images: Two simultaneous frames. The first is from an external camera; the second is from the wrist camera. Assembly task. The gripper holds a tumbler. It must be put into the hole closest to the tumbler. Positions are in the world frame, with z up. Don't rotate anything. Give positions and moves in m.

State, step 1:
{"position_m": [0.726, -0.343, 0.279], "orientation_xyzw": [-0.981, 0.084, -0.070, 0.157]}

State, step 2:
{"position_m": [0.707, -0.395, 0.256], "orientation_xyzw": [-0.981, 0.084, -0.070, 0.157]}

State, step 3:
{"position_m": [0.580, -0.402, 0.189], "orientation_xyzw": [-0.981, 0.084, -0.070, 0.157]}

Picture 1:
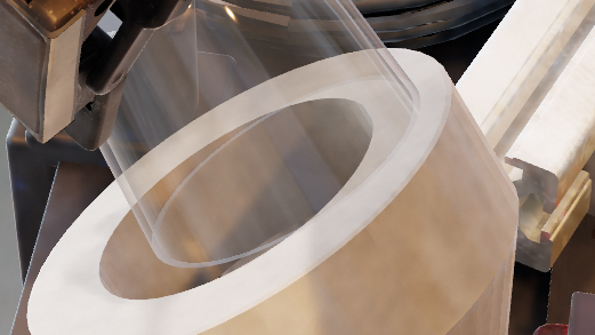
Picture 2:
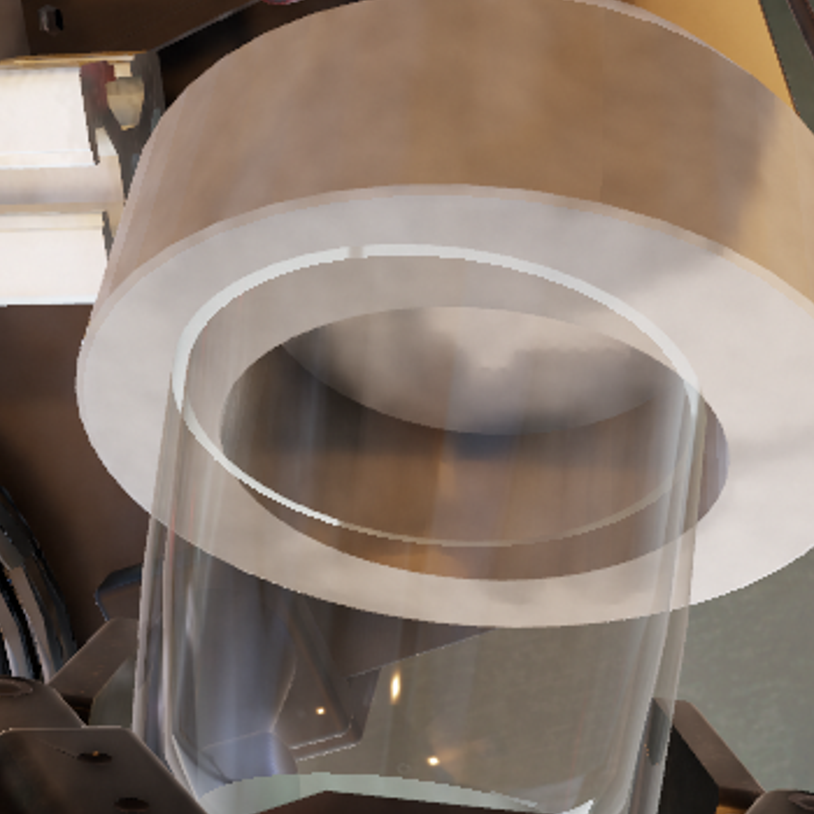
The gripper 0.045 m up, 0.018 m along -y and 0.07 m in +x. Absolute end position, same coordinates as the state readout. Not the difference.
[0.650, -0.420, 0.234]

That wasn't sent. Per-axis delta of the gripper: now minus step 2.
[-0.127, -0.007, -0.067]

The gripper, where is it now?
[0.580, -0.402, 0.189]
